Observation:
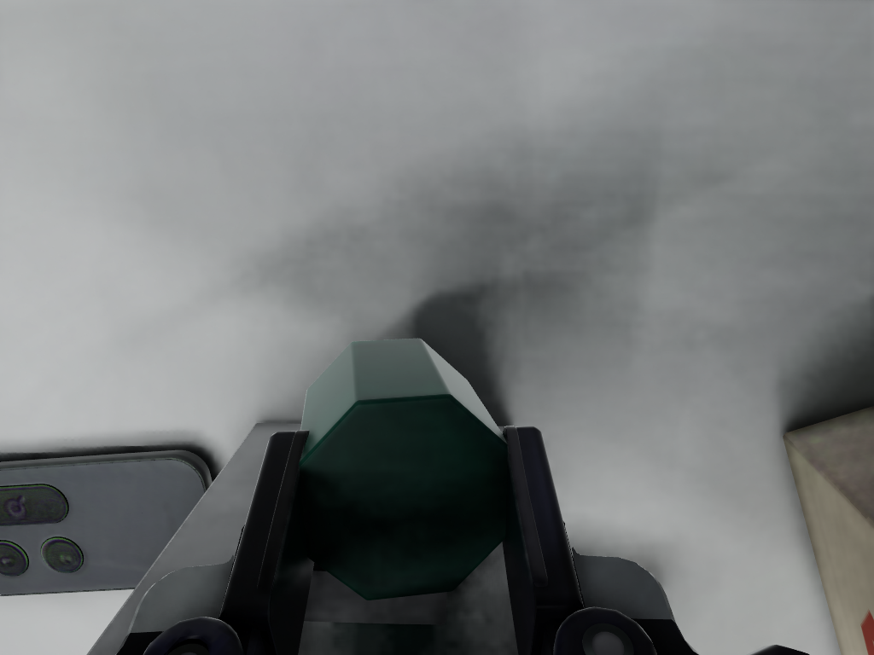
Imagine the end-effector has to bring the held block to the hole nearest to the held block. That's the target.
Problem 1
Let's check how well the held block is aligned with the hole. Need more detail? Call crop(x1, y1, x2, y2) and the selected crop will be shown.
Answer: crop(210, 145, 720, 655)
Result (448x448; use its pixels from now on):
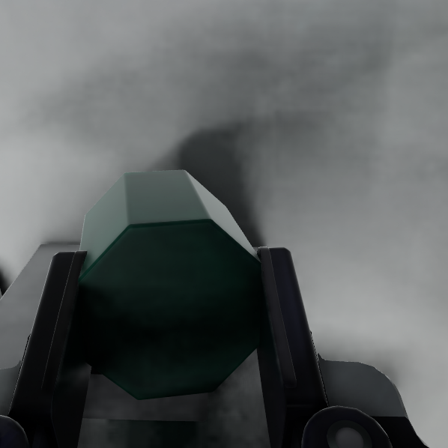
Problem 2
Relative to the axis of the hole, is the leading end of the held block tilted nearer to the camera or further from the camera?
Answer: Nearer
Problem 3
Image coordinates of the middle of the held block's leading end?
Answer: (167, 342)
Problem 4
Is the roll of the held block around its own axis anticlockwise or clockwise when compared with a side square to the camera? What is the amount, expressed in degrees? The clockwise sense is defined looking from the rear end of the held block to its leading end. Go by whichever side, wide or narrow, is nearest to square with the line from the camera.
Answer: Anticlockwise, 3°
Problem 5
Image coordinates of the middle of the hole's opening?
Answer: (129, 354)
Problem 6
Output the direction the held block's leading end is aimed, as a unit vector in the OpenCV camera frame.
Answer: [0.02, 0.97, 0.25]
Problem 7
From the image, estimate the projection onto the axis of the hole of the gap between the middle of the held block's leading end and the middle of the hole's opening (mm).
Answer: 2.6 mm
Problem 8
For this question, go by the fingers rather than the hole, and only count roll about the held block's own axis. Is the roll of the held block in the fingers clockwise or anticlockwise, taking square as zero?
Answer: Anticlockwise
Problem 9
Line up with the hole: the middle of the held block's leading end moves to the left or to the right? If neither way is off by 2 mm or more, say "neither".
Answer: Left
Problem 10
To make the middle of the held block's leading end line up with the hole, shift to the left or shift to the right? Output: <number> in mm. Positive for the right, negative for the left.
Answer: -9.1
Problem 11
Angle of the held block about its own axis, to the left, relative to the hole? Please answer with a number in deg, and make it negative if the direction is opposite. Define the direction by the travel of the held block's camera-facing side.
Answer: -11
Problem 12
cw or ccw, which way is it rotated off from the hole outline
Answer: ccw
